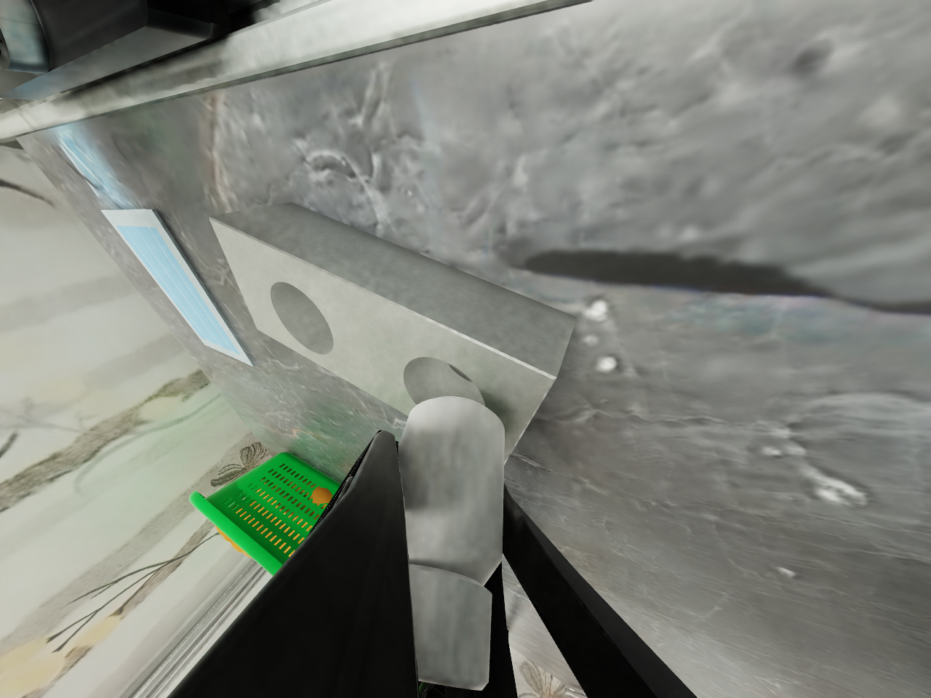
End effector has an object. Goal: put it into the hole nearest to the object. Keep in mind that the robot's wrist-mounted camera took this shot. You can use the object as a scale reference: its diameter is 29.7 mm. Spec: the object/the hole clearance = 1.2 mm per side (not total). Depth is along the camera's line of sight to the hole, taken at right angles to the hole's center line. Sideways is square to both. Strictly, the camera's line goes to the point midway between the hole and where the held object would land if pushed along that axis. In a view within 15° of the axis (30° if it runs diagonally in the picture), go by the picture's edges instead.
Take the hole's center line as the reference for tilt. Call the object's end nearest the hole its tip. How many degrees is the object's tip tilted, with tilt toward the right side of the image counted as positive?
-19°
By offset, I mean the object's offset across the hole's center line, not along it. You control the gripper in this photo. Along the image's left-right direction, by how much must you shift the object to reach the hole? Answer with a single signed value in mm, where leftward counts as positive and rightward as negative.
+9.0 mm
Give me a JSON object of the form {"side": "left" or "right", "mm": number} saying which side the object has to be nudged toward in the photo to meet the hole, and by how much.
{"side": "left", "mm": 9.0}
